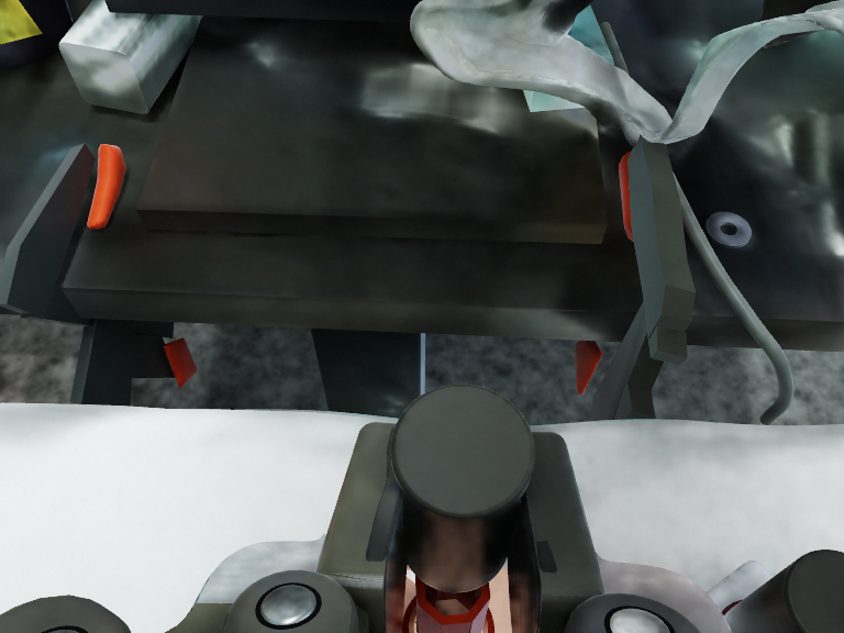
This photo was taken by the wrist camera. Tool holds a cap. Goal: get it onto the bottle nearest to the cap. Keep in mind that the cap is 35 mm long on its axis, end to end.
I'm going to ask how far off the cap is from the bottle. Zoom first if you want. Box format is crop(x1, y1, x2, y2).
crop(300, 363, 570, 633)
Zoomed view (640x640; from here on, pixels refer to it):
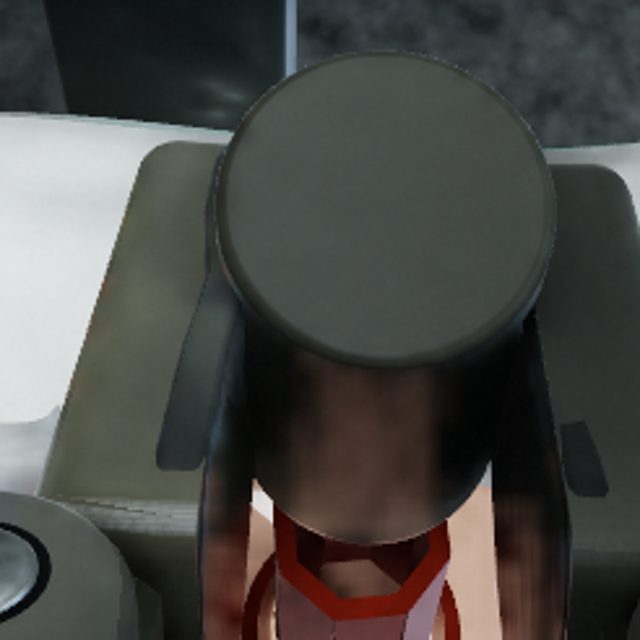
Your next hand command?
Move the cap 4 mm to the near side. Then slide it straight on.
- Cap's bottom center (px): [367, 411]
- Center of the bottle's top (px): [361, 526]
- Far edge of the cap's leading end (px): [378, 287]
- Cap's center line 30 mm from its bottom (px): [382, 233]
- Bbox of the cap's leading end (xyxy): [238, 288, 496, 544]
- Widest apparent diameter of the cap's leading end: 262 px
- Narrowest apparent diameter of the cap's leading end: 255 px
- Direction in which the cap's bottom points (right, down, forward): [0.01, 0.54, 0.84]
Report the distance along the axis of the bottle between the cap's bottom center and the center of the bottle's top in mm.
Unclear when looking along the axis: about 3 to 17 mm. A side view would settle it.
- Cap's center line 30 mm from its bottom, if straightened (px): [383, 224]
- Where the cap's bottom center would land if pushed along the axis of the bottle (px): [362, 465]
